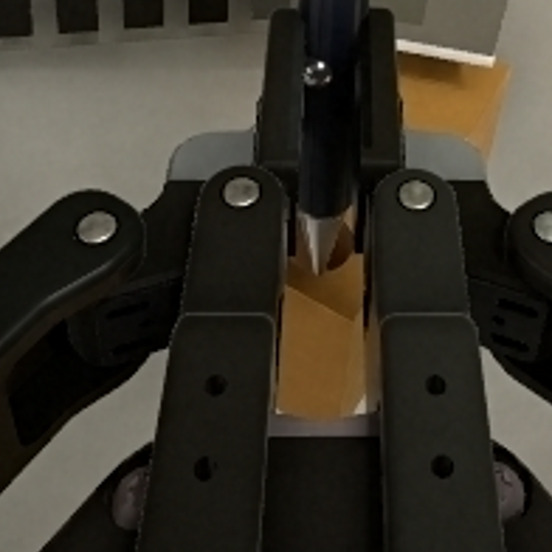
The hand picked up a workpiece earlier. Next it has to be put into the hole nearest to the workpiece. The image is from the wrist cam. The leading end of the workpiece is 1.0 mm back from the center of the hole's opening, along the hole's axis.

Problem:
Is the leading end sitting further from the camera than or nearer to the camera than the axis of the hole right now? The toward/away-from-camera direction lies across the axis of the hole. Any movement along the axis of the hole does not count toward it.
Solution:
Nearer
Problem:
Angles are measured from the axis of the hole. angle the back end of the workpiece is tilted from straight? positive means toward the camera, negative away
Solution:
-11°
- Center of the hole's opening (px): (319, 241)
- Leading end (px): (318, 273)
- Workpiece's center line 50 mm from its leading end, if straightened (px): (335, 108)
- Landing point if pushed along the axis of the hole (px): (318, 275)
